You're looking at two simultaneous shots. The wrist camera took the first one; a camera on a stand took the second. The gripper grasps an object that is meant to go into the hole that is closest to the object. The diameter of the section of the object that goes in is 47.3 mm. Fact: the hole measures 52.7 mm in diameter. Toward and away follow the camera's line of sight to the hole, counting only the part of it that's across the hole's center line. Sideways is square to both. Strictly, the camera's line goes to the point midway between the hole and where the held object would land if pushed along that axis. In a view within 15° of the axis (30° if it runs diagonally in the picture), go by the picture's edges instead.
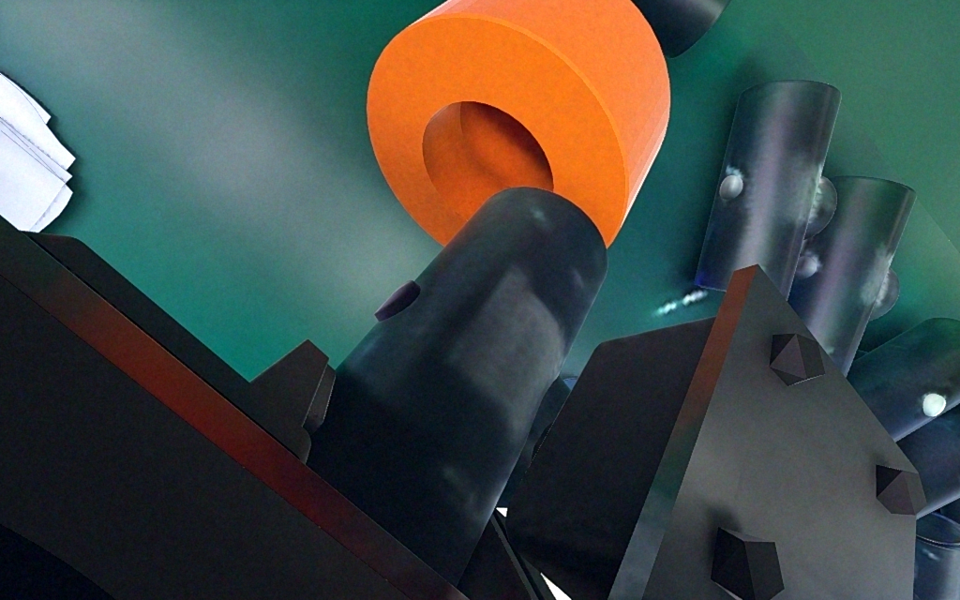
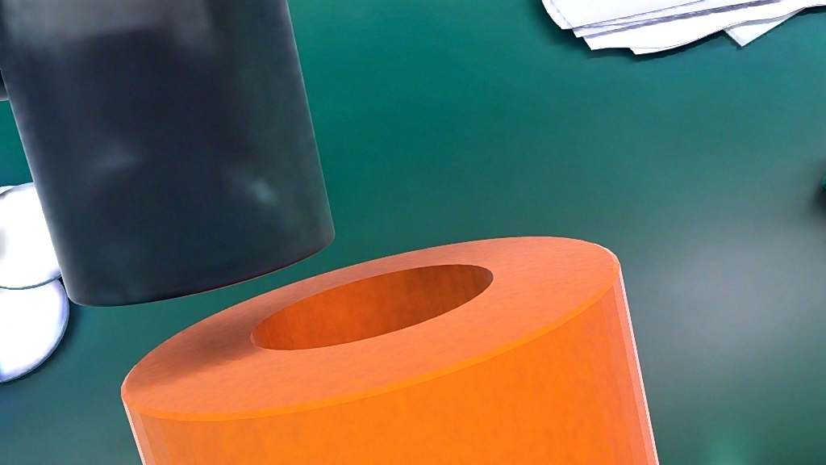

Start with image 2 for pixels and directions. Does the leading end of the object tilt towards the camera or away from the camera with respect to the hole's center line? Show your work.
If it were straight, the object would be seen about 83° from end-on
It's seen about 79° from end-on
Its tail end leans 83 - 79 = 4° towards the camera, so its leading end points away from the camera
Answer: Away
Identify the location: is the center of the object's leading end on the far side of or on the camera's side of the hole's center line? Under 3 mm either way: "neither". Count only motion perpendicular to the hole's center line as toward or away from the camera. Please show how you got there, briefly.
Image 2: leading end at [210, 267], hole at [372, 301]
Image 1: leading end at [539, 248], hole at [484, 173]
Let g be the gap along the axis, d the offset away from image 2's camera, and s the offset to the right in image 2
s ≈ -28.7 mm
In image 2 it looks 13.7 mm out along the axis: 0.97 g + 0.23 d + 0.02 s = 13.7
In image 1 it looks 5.9 mm out along the axis: 0.7 g + 0.72 d - 0.06 s = 5.9
Solving: g = 17.3 mm, d = -11.1 mm
Answer: Camera's side
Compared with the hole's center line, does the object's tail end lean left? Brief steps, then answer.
Leading end at [210, 267]
30 mm back along its center line: [170, 104]
If it were straight, that would be at [164, 106]
The difference has a component of 7.9 px right
At about 5.89 px/mm, that's 7.9 / 5.89 = 1.3 mm
Its tail end leans asin(1.3 / 30) = 2° that way, so its leading end points left
Answer: No
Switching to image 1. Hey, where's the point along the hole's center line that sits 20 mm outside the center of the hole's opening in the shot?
[457, 206]
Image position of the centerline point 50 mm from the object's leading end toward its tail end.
[467, 355]
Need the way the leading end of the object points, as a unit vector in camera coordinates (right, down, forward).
[0.46, -0.64, 0.61]
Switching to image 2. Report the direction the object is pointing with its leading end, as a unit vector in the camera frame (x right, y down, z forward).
[0.17, 0.96, 0.20]
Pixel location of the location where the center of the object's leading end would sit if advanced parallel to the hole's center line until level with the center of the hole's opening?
[236, 355]
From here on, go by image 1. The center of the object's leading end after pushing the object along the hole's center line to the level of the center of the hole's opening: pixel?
[558, 217]
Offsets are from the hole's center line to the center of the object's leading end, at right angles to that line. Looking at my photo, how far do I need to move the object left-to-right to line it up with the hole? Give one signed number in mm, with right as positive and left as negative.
-30.4 mm
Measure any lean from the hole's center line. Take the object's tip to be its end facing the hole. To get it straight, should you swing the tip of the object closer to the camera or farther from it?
closer
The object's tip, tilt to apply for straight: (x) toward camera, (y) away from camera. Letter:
x
